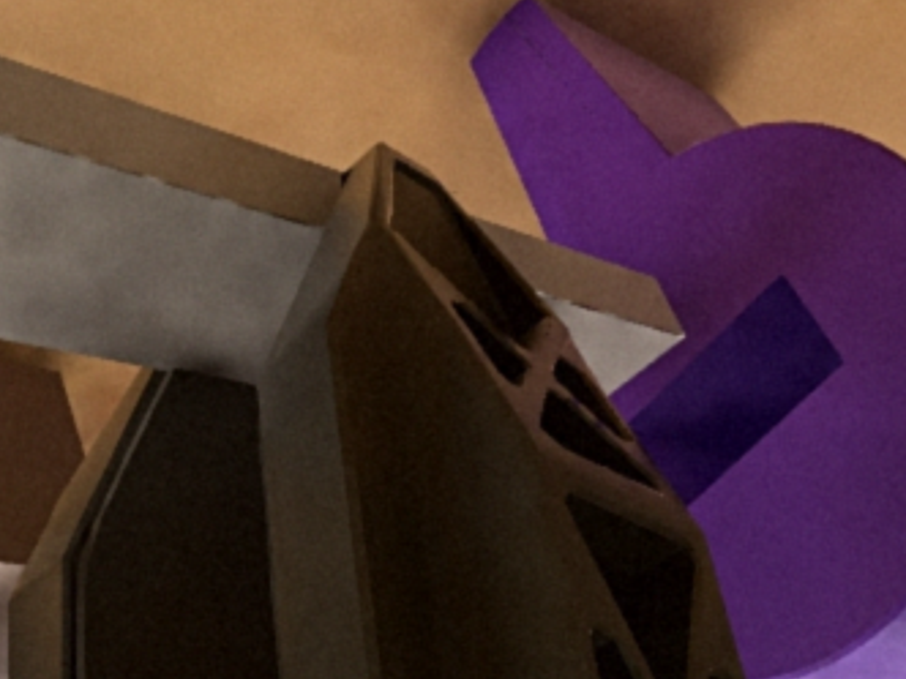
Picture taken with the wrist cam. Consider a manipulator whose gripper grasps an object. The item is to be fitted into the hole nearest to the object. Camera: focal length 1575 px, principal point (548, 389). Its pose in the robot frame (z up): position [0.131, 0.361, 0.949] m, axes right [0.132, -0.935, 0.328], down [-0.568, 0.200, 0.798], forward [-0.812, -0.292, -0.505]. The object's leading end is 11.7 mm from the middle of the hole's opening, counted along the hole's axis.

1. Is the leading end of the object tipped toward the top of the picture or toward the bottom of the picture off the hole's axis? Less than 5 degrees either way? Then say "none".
none

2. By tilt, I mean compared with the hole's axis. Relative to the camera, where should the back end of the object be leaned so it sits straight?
Away from the camera

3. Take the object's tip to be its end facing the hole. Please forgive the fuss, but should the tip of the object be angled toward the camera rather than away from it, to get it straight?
Yes

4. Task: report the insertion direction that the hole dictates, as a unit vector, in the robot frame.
[-0.61, -0.79, 0.00]

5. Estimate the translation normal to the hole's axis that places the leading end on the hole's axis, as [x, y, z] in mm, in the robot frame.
[4.7, -3.6, 5.9]

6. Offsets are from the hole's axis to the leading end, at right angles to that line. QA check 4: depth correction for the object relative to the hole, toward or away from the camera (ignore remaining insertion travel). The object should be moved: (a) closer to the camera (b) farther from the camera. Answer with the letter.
a

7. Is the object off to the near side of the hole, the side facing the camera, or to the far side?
far

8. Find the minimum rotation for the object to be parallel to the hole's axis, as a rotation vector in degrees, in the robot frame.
[-3, 2, 2]

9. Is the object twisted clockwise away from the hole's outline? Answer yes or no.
Yes

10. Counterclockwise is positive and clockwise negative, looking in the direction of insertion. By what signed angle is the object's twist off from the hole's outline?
-6°

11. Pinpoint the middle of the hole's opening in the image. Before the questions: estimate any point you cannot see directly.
(728, 397)

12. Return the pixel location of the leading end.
(599, 362)

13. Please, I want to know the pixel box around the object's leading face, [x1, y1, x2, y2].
[520, 276, 685, 446]

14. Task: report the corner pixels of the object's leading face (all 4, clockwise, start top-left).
(520, 387), (654, 276), (685, 336), (546, 446)

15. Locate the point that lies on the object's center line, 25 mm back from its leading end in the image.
(438, 317)

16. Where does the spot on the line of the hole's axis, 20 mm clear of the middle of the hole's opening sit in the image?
(608, 358)

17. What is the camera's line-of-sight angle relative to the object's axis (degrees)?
38 degrees

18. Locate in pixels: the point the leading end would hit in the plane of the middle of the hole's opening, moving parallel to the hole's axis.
(667, 384)
